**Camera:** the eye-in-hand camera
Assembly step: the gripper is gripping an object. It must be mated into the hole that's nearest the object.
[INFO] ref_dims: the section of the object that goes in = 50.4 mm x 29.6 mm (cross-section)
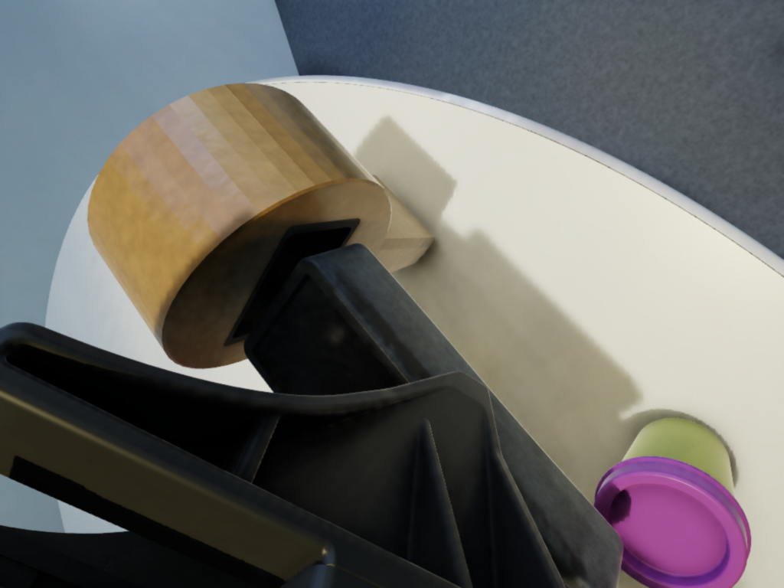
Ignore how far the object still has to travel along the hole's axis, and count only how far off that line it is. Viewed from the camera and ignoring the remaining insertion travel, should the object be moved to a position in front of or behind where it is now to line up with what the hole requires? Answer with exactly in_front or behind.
behind

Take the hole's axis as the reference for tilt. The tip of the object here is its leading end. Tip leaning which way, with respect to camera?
Toward the camera.

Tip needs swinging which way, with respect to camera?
Away from the camera.

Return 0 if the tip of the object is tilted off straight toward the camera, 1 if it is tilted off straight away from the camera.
0
